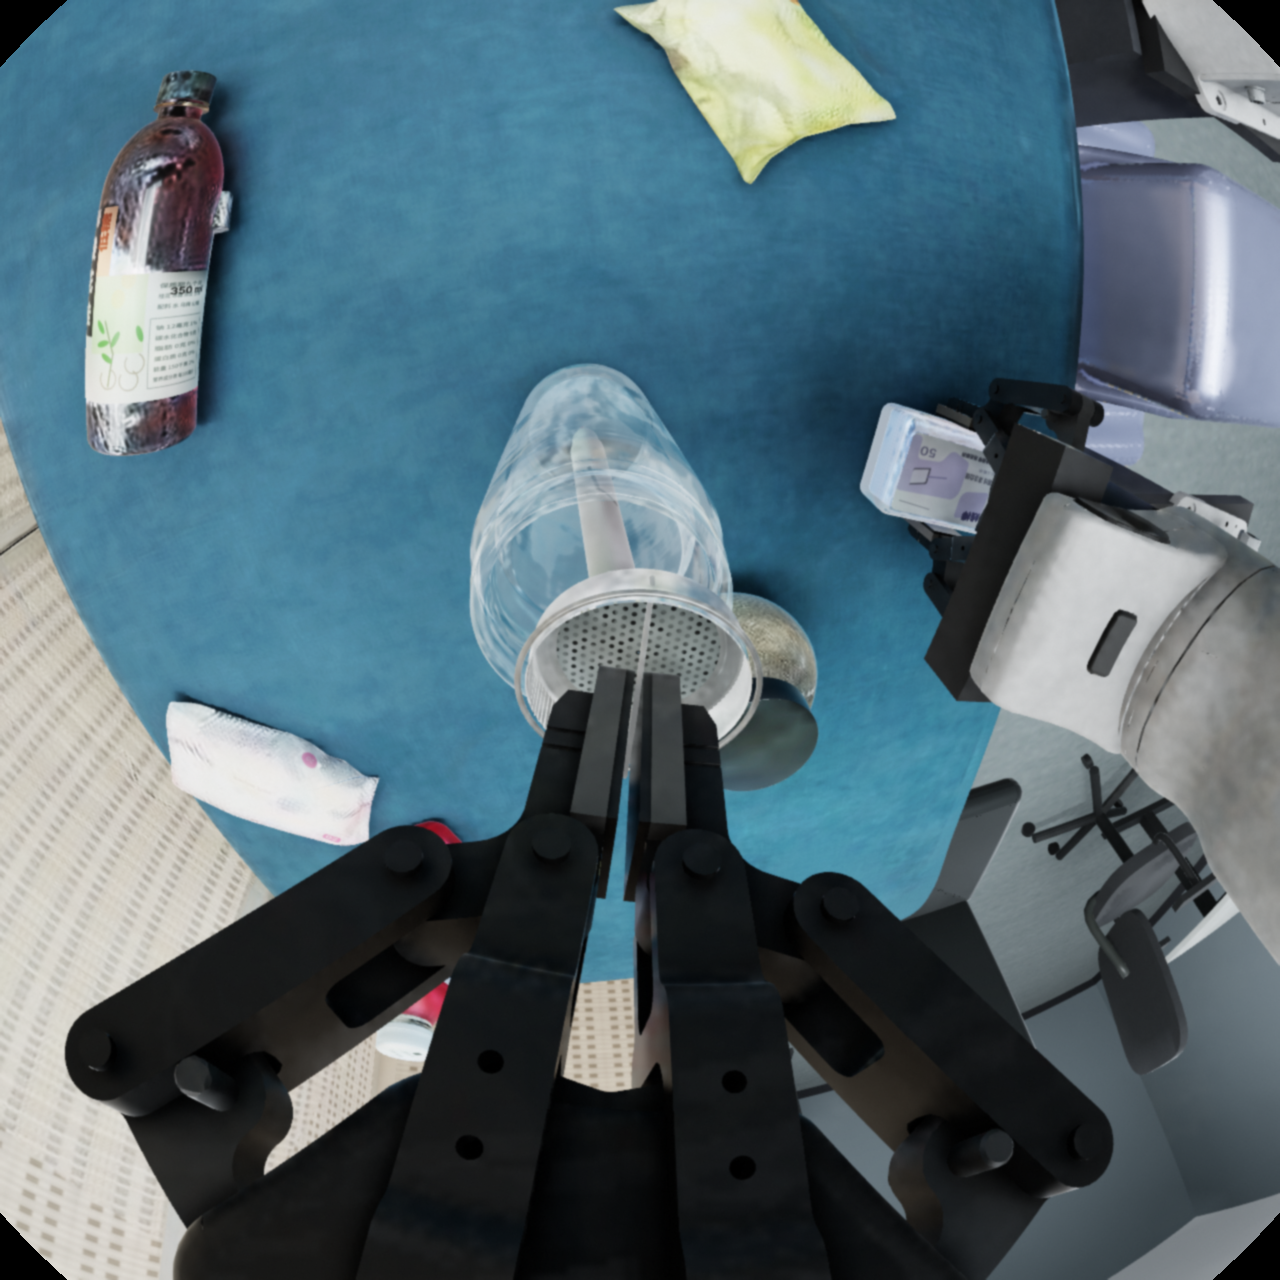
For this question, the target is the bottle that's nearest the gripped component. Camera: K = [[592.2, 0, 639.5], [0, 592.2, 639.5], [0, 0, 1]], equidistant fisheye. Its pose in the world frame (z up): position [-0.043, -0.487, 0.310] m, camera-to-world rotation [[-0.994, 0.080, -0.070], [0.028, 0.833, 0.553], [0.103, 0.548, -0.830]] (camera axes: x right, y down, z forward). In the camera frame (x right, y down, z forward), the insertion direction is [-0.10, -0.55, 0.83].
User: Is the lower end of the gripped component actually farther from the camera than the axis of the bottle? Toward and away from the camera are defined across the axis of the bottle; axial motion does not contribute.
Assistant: Yes
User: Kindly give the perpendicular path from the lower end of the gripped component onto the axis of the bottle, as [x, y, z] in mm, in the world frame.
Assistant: [7.1, -6.8, 0.0]
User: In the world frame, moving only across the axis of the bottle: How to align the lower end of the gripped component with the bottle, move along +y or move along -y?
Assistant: -y
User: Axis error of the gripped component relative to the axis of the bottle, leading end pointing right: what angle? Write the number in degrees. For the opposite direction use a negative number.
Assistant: 6
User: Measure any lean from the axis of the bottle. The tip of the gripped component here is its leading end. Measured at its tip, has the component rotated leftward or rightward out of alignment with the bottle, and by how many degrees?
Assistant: Rightward, 6°
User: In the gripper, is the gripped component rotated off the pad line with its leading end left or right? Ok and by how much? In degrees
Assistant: Left, 4°
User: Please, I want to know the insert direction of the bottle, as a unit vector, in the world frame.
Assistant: [0.00, 0.00, -1.00]
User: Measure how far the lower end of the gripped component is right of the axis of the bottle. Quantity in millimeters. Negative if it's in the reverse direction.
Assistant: 7
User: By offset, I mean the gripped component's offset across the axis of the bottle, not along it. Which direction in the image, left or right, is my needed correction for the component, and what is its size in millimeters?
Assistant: Left, 7 mm
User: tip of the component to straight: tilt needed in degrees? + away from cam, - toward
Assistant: +5°
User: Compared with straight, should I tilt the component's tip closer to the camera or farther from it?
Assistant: Farther from the camera.
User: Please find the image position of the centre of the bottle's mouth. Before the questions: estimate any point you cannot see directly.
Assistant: (603, 615)
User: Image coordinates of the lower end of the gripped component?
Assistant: (638, 651)
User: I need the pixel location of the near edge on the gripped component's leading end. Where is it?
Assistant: (627, 567)
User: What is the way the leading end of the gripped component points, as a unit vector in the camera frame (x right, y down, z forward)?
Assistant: [-0.01, -0.63, 0.77]
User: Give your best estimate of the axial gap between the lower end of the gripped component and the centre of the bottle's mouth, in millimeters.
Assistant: 5 mm
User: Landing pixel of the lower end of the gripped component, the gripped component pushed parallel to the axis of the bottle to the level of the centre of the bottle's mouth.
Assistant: (636, 638)
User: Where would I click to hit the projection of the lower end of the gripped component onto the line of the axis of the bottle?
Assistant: (604, 627)
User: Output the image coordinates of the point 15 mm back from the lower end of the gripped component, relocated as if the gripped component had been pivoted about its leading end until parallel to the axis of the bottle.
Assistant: (645, 693)
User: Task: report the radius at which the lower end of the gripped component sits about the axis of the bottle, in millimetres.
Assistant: 10 mm
